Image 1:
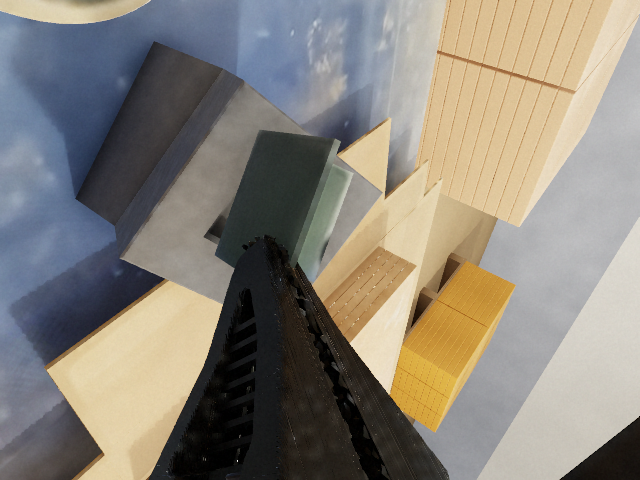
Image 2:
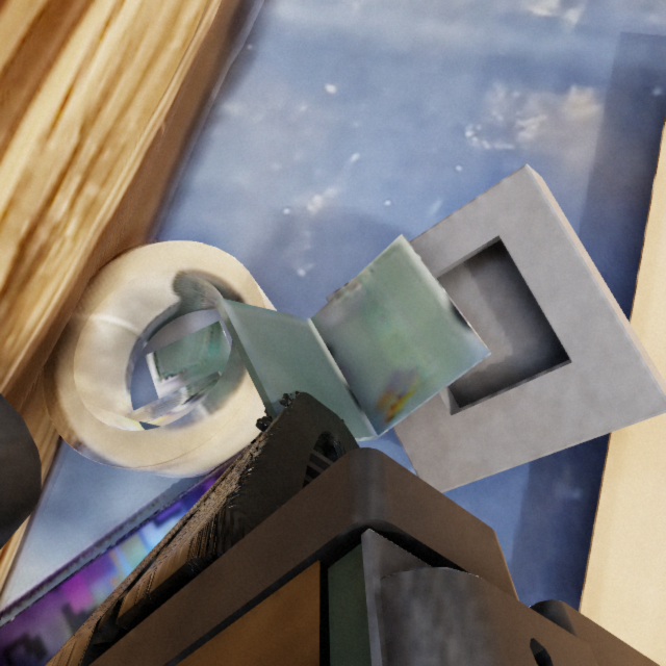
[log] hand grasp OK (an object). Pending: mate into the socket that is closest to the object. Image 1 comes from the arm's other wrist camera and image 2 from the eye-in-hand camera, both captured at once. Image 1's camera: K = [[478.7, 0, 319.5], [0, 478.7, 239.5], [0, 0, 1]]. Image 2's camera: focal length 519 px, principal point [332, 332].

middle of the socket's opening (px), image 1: [275, 217]
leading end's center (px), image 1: [287, 210]
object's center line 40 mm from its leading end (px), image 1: [355, 236]
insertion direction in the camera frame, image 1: [-0.40, -0.42, 0.81]
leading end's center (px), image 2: [390, 336]
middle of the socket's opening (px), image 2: [473, 329]
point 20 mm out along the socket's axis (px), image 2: [456, 337]
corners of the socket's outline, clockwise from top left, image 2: [390, 301], [498, 235], [572, 362], [451, 415]
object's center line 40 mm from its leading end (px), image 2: [312, 318]
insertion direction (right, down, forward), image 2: [0.50, -0.12, 0.86]
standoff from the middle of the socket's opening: 3.02 cm
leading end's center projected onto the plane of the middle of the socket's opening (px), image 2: [425, 325]
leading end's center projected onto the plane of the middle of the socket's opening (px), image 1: [261, 183]
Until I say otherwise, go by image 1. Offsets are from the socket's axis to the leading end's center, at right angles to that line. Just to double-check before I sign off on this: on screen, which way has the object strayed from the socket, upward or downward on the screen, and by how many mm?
Upward, 16.5 mm
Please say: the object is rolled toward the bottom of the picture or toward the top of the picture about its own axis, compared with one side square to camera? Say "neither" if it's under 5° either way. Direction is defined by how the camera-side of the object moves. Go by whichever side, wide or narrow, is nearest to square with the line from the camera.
neither
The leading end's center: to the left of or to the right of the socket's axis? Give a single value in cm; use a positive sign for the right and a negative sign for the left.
-0.50
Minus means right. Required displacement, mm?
-5.0 mm
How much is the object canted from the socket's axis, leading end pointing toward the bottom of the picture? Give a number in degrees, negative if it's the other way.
9
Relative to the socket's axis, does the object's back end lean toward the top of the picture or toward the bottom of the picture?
up
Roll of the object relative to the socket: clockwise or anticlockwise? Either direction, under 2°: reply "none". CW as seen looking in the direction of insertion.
anticlockwise
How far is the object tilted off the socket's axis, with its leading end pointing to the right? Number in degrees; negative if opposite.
-11
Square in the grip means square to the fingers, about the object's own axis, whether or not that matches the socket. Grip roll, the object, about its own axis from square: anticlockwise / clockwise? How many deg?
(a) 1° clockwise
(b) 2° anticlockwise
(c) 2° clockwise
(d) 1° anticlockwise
c
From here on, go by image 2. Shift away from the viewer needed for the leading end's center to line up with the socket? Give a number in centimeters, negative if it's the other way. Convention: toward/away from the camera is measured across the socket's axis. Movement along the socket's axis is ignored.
-1.57
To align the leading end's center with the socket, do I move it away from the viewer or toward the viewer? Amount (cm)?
toward, 1.57 cm
